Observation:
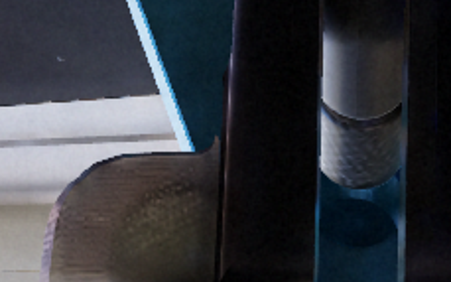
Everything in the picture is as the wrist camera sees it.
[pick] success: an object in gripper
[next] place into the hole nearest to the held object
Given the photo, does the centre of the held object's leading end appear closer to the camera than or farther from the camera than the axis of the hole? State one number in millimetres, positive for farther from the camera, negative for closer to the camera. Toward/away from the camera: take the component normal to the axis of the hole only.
3
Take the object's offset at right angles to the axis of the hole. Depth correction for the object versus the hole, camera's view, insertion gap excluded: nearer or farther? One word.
nearer
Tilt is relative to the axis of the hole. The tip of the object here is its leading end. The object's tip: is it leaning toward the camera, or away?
toward
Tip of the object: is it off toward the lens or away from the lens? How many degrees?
Toward the lens, 8°
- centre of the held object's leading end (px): x=358, y=154
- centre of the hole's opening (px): x=355, y=201
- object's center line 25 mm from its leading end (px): x=363, y=26
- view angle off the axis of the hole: 18°
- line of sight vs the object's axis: 27°
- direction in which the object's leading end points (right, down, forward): [-0.02, 0.62, 0.79]
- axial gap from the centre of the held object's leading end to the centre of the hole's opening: 6 mm
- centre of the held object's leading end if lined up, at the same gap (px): x=356, y=183
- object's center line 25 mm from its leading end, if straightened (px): x=363, y=60
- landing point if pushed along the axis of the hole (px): x=357, y=173
